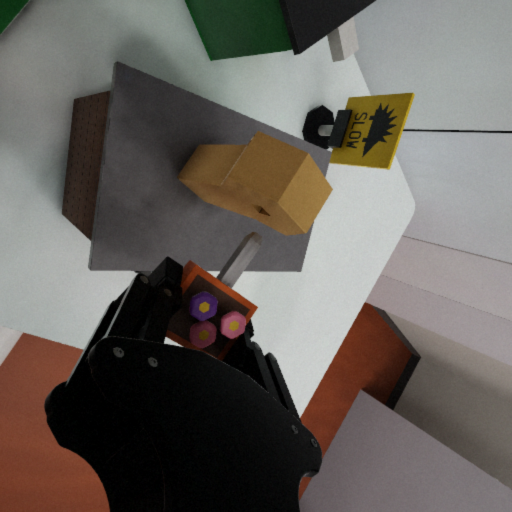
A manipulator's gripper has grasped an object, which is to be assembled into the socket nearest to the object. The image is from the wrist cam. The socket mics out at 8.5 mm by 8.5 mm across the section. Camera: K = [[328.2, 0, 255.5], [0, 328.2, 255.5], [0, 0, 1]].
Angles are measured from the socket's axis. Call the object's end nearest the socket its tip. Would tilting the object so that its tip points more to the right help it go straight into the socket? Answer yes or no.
no
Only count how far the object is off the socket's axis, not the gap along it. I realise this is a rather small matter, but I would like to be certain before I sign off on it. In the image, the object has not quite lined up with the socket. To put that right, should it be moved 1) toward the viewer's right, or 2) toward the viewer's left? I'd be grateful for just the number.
2
